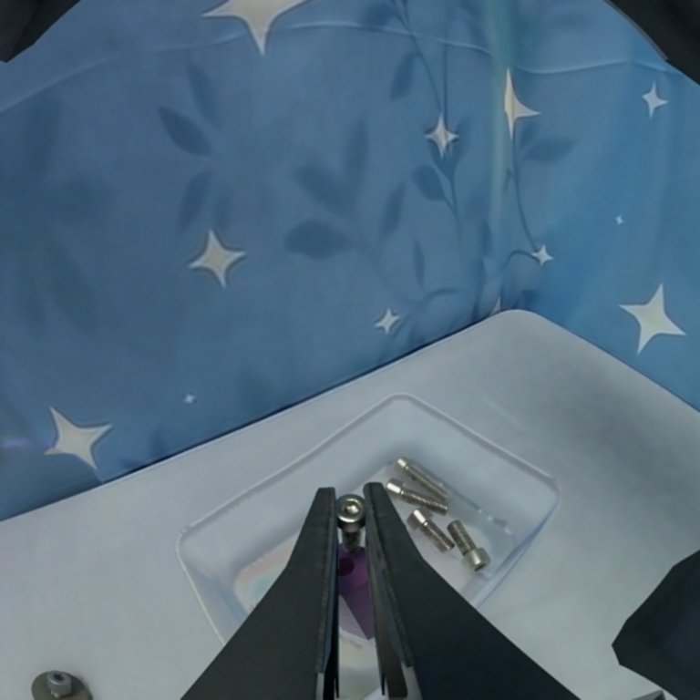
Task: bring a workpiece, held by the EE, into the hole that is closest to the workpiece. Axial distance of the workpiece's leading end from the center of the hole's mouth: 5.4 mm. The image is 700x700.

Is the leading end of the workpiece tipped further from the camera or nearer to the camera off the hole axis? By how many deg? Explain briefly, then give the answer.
Leading end at (351, 546)
20 mm back along its center line: (350, 519)
If it were straight, that would be at (335, 508)
The difference has a component of 13.5 px nearer to the camera
At about 2.27 px/mm, that's 13.5 / 2.27 = 5.9 mm
Its rear end leans asin(5.9 / 20) = 17° that way, so its leading end points further from the camera
So: 17 degrees further

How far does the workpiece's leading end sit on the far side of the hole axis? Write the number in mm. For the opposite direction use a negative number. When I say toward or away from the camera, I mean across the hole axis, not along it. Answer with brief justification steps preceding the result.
Leading end at (351, 546), hole at (343, 566)
Gap along the axis ≈ 5.4 mm
Pushed straight in, it lands at (355, 555)
Its miss has a component of 5.9 px further from the camera
Scale that way ≈ 2.17 px/mm
Offset = 5.9 / 2.17 = 2.7 mm
So: 2.7

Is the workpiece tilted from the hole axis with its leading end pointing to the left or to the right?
left

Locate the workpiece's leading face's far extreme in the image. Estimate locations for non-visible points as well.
(348, 539)

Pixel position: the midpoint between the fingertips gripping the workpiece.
(349, 496)

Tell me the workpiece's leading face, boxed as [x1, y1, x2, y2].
[342, 539, 360, 554]

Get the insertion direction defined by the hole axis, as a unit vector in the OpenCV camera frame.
[0.24, 0.92, 0.32]

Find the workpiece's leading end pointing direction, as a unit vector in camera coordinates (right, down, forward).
[0.01, 0.84, 0.55]
